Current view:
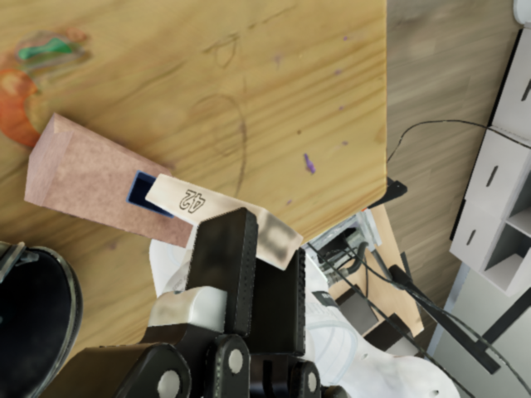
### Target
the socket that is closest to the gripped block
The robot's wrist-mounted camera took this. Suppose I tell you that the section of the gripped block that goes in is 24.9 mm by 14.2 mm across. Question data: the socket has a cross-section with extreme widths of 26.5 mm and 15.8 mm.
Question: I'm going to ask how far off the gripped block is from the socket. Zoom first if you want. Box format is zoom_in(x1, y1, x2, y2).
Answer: zoom_in(10, 40, 310, 340)
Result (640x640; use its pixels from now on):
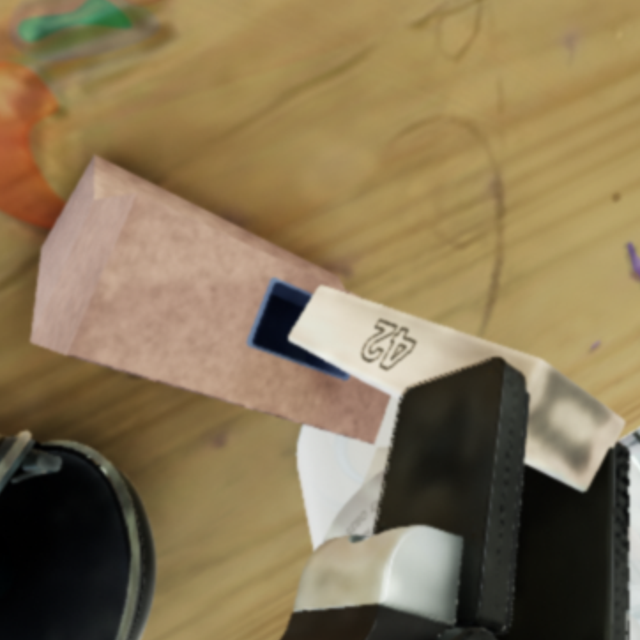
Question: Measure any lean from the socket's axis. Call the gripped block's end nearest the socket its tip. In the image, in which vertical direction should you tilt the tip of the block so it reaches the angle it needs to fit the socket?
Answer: Down
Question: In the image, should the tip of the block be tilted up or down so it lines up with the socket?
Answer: down
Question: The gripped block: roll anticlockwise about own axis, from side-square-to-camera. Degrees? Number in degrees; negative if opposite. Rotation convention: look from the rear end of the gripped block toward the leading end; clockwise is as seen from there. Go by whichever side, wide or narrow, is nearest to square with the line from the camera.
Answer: -7
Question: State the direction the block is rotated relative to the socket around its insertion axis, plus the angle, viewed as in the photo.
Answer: clockwise, 8°
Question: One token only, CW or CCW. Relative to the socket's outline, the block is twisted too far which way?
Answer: CW
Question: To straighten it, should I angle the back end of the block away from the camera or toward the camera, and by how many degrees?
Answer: Away from the camera, 3 degrees
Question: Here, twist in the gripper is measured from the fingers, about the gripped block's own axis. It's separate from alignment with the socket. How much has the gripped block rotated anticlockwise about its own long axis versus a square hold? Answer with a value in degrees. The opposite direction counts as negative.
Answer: 1
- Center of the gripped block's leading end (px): (345, 336)
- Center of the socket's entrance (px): (311, 331)
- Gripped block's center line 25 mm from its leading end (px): (402, 360)
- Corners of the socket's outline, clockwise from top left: (275, 280), (365, 320), (345, 377), (251, 343)
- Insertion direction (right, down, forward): [-0.73, -0.09, 0.68]
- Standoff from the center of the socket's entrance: 15.2 mm
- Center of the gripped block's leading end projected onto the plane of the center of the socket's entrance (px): (312, 331)
